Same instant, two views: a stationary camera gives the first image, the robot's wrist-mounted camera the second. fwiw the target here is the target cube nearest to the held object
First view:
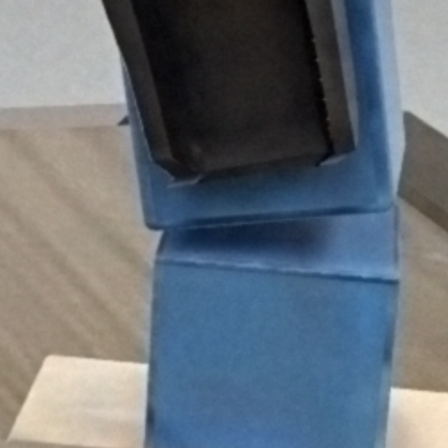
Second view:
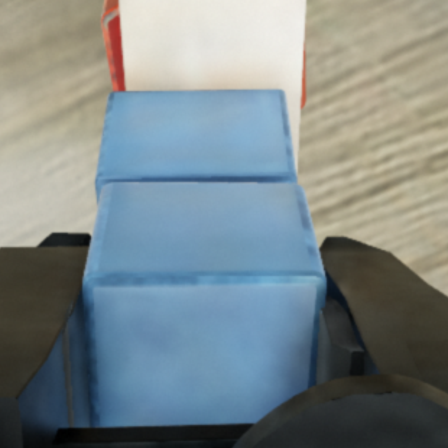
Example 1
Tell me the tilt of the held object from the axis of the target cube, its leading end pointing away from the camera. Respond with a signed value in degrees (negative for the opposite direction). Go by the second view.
+10.6

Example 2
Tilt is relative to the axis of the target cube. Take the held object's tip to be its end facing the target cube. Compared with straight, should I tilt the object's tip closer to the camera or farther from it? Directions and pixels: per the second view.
Closer to the camera.

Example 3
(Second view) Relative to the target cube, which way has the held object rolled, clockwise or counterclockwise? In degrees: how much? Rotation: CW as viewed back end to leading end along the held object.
2.5° clockwise

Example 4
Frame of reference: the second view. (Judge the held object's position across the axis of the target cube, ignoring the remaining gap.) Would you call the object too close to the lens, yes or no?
Yes

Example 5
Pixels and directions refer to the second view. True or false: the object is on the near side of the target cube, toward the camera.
True
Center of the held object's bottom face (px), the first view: (279, 189)
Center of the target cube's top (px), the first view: (283, 228)
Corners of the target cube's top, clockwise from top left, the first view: (176, 183), (404, 202), (401, 278), (150, 256)
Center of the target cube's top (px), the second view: (199, 258)
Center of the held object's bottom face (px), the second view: (203, 274)
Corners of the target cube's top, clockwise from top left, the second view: (91, 178), (298, 174), (293, 328), (111, 333)
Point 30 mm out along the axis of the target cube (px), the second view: (199, 399)
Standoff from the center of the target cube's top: 4.8 mm
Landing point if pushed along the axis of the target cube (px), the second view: (203, 254)
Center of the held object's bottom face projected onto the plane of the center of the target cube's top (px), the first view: (276, 226)

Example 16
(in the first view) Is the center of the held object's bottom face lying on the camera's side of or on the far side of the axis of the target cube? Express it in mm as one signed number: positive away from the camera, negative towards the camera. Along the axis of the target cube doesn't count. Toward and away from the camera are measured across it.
+0.6

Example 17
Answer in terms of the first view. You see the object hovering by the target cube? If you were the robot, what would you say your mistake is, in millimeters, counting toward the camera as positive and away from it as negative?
-0.6 mm
